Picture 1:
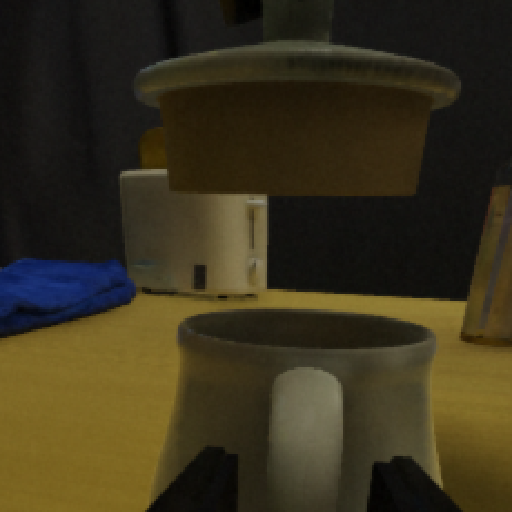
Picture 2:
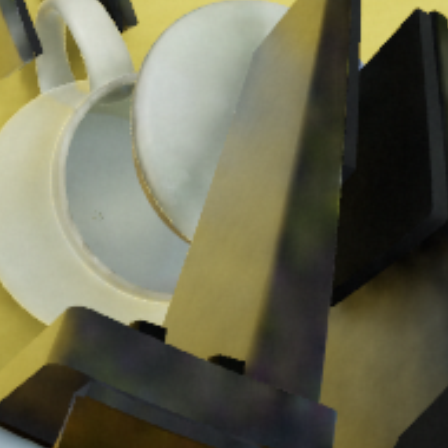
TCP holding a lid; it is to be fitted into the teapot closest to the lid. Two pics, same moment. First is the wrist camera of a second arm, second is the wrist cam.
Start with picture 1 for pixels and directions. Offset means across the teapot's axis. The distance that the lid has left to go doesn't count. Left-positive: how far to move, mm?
-5.1 mm
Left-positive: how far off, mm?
5.1 mm
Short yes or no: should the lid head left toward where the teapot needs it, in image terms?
No
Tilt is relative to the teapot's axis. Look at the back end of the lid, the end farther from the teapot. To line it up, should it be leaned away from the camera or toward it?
Away
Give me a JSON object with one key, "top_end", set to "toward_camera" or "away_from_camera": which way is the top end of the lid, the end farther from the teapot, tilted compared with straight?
{"top_end": "toward_camera"}
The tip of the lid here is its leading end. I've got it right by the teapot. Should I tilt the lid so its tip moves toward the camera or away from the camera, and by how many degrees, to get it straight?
Tip toward the camera, 4°
